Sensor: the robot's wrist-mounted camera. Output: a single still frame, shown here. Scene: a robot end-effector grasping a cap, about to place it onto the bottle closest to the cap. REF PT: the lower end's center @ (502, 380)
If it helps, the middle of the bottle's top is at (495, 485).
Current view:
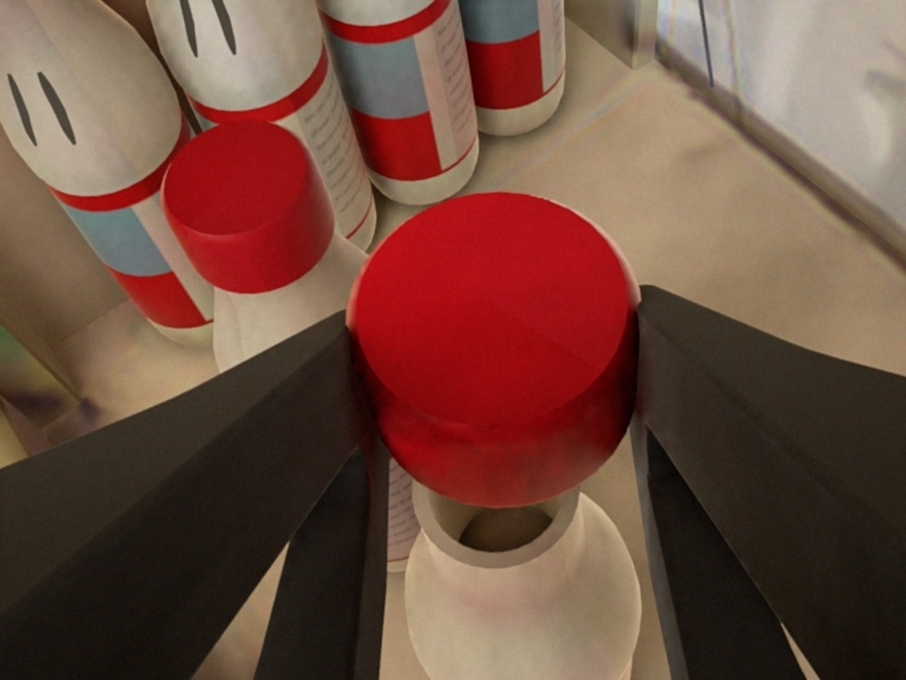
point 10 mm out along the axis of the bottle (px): (487, 455)
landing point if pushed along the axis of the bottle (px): (524, 507)

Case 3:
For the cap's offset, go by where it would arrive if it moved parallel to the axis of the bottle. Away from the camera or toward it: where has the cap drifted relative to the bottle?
Toward it

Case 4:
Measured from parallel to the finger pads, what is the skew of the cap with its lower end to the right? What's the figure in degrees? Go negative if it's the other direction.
0
